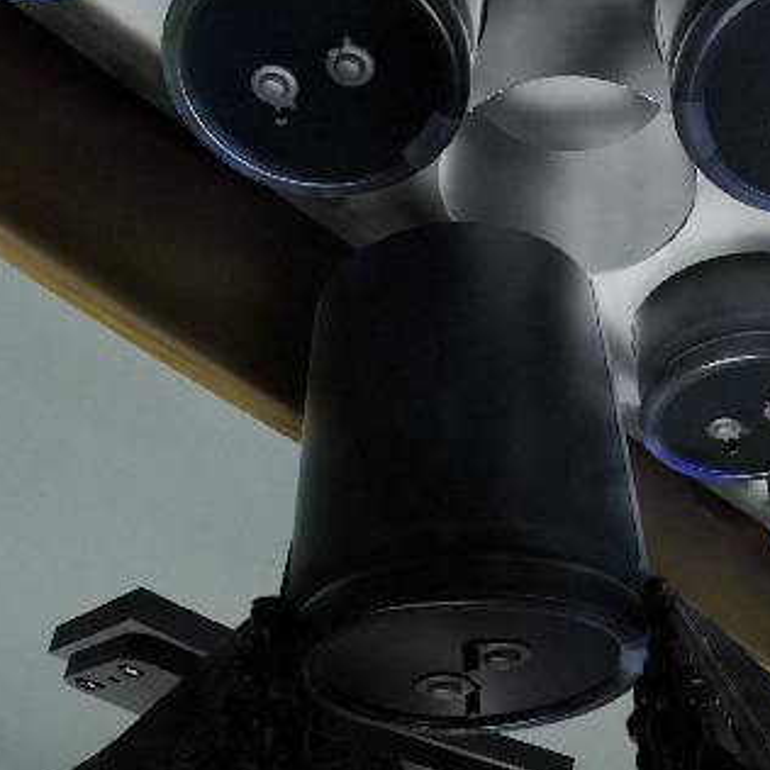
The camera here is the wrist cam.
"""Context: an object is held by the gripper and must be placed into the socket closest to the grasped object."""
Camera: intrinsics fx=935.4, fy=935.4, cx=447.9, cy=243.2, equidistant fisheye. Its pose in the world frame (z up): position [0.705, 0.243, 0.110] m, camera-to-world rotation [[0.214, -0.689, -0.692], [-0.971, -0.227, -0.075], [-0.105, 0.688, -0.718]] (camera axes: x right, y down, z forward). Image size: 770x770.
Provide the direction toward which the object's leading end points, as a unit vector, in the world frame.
[-0.07, 0.12, -0.99]
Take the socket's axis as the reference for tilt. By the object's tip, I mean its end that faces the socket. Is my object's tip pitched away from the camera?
Yes.
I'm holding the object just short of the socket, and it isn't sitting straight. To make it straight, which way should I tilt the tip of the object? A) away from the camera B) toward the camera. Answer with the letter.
B
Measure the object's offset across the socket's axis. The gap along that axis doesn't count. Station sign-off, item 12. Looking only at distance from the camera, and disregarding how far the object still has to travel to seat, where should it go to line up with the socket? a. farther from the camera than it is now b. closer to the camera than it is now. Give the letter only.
b
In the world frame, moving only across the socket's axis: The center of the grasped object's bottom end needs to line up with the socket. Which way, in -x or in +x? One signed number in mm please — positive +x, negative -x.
5.4
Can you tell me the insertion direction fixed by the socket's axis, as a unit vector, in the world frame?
[0.00, 0.00, -1.00]
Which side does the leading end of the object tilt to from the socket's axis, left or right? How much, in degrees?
Left, 7°
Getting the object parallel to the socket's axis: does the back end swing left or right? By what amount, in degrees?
Left, 7°
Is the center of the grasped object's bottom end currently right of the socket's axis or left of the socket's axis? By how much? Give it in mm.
Left, 14.3 mm
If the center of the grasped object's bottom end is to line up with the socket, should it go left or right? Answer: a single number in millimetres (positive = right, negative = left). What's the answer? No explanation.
14.3
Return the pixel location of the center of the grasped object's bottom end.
(458, 324)
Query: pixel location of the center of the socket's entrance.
(568, 186)
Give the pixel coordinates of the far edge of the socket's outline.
(558, 276)
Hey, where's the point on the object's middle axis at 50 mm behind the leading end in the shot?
(472, 679)
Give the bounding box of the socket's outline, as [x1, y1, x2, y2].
[441, 79, 695, 276]
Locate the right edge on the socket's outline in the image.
(696, 196)
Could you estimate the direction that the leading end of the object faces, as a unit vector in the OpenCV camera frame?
[-0.02, -0.66, 0.75]
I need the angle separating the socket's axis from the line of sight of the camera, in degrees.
40°
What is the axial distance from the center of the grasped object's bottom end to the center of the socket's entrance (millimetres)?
27.6 mm
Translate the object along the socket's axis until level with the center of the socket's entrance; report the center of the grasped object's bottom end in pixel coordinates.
(475, 191)
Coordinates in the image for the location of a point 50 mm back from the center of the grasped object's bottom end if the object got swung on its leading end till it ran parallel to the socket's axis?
(410, 684)
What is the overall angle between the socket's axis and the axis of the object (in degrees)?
8°
